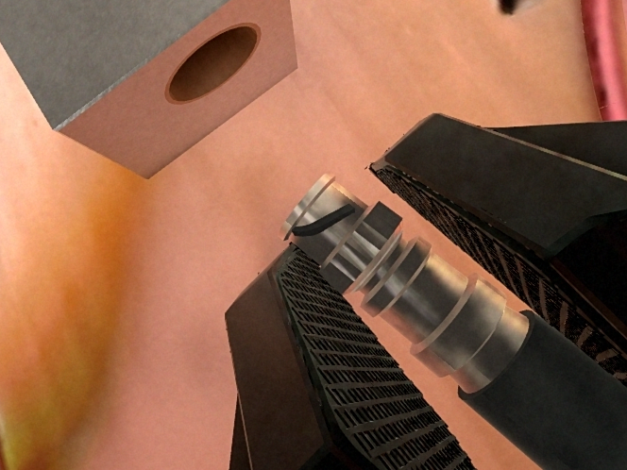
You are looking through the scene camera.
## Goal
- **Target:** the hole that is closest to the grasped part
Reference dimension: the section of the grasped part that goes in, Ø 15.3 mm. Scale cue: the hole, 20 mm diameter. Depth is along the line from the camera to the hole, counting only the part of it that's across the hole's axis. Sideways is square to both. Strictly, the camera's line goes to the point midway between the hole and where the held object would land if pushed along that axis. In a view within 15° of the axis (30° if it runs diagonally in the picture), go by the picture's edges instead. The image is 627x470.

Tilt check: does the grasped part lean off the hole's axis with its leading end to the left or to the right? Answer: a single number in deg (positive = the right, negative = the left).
-14
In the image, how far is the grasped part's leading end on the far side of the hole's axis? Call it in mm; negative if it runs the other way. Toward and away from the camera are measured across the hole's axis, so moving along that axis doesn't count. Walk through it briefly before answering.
Leading end at (303, 203), hole at (213, 65)
Gap along the axis ≈ 30.3 mm
Pushed straight in, it lands at (195, 65)
Its miss has a component of 11.6 px nearer to the camera
Scale that way ≈ 2.19 px/mm
Offset = 11.6 / 2.19 = 5.3 mm
Final answer: -5.3
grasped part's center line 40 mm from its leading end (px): (561, 406)
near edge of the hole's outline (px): (199, 47)
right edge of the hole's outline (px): (256, 32)
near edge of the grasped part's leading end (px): (300, 200)
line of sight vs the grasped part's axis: 85°
